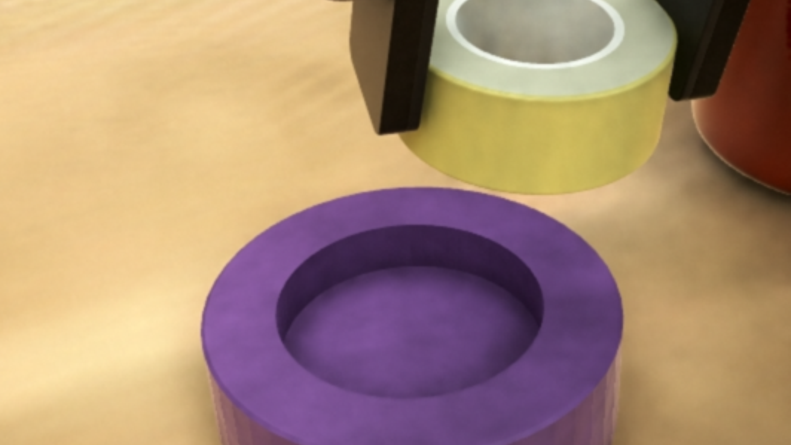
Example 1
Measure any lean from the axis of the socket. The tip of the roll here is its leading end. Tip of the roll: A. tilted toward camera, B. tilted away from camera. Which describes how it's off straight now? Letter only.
B

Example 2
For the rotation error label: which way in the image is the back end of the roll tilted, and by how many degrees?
Right, 5°

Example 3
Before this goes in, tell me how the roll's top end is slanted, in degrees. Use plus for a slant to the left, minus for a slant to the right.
-5°

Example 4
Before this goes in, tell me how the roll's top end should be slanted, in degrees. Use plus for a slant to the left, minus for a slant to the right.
+5°

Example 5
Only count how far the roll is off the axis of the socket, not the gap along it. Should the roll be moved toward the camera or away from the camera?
away from the camera

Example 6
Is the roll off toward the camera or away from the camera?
toward the camera

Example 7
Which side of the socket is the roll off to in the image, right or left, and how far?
Right, 21.6 mm

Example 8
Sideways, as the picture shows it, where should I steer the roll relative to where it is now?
Further left

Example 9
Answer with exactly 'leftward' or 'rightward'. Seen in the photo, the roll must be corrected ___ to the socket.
leftward
